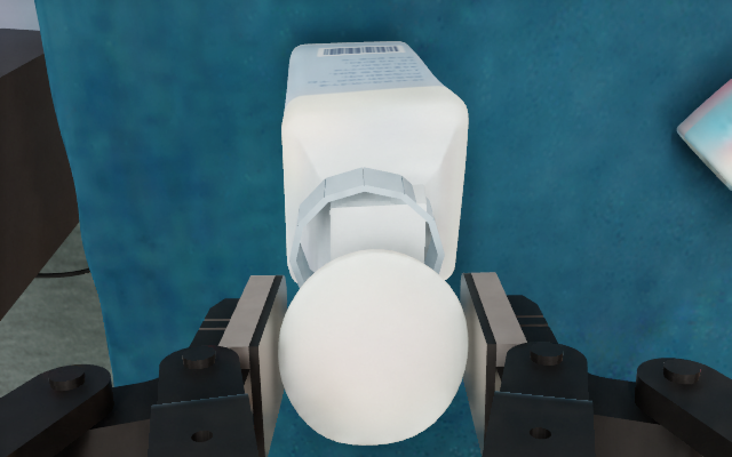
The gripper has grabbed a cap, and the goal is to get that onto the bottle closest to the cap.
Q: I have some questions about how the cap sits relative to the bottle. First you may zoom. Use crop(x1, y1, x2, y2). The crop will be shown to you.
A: crop(120, 67, 510, 457)
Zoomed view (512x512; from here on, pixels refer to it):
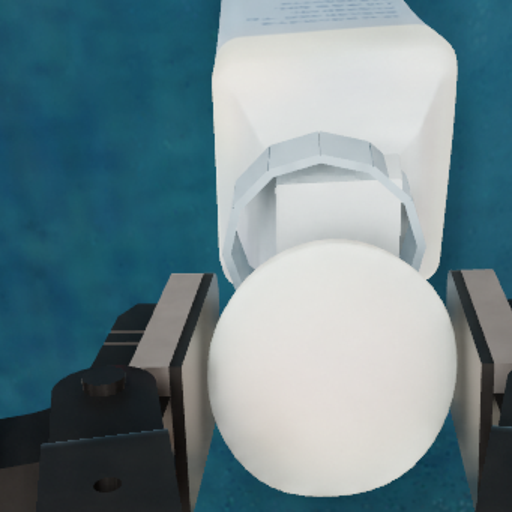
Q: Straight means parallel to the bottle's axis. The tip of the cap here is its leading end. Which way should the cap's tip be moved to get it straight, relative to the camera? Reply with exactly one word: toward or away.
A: toward
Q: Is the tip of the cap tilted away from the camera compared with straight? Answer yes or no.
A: yes
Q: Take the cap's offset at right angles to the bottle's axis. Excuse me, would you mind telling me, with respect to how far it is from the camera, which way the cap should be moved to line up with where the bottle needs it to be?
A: Nearer the camera
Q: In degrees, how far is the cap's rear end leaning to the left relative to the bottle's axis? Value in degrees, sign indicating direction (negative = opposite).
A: 0.2
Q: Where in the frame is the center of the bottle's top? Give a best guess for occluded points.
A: [325, 249]
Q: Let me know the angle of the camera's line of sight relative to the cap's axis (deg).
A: 9.9°
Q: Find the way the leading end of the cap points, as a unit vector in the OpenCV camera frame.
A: [0.00, -0.03, 1.00]
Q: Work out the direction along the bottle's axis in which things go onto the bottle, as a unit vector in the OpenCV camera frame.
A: [-0.02, -0.40, 0.92]
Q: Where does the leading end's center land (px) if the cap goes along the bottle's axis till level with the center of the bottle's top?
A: [329, 324]
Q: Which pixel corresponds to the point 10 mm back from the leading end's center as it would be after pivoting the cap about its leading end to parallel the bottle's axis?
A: [333, 395]
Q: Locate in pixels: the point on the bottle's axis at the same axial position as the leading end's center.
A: [327, 280]
